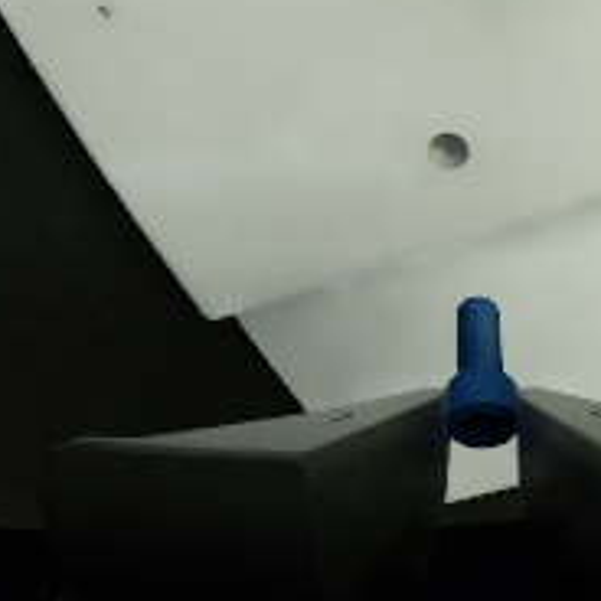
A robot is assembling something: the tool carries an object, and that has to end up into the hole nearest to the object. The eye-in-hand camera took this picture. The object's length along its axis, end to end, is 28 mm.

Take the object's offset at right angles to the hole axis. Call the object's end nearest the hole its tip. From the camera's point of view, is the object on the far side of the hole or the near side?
The far side
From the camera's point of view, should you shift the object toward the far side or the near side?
The near side
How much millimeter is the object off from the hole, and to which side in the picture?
5.4 mm to the right
